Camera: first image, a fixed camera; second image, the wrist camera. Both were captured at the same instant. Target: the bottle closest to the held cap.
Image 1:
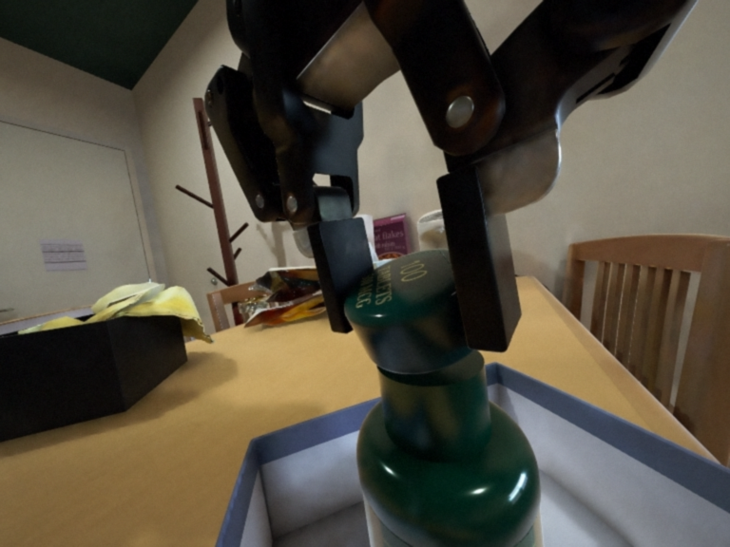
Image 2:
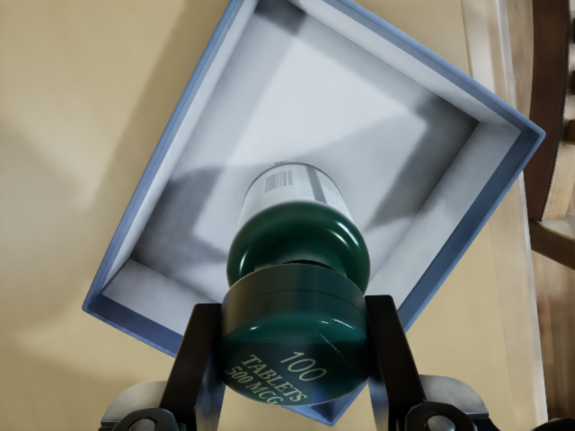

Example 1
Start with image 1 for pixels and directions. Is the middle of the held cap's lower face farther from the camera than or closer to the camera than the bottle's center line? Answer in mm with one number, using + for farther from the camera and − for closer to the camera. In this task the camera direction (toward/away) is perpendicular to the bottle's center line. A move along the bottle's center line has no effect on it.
5
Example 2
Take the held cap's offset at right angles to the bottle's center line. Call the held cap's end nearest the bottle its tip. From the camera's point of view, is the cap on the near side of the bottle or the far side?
The far side.
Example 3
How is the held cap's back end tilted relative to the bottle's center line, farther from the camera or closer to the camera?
closer
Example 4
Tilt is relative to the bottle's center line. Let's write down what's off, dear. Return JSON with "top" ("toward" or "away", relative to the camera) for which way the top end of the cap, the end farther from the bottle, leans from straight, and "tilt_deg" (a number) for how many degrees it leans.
{"top": "toward", "tilt_deg": 20}
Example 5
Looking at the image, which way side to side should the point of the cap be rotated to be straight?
Left
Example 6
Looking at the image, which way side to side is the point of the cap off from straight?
Right
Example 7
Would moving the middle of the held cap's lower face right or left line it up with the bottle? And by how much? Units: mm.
0 mm
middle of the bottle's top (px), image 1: [427, 357]
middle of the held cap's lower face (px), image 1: [422, 324]
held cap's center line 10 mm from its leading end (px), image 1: [412, 299]
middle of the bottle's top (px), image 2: [301, 308]
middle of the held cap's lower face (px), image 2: [293, 311]
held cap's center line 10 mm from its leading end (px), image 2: [294, 343]
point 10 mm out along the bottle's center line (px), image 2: [303, 326]
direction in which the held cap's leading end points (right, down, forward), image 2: [-0.01, -0.64, 0.76]
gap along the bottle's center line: 9 mm
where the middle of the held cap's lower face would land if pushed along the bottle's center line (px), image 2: [292, 296]
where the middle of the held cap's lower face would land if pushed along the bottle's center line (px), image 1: [425, 351]
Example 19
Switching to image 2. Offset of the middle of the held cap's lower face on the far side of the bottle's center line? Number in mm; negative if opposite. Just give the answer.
-4
